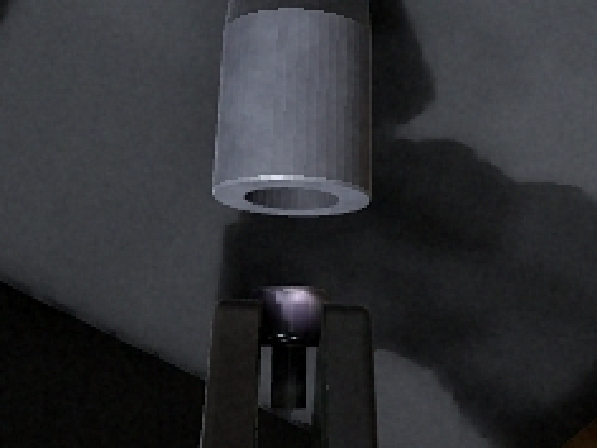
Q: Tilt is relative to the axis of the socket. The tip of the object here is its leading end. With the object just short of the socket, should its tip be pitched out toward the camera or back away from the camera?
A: Back away from the camera
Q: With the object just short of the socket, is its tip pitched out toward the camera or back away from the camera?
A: Out toward the camera
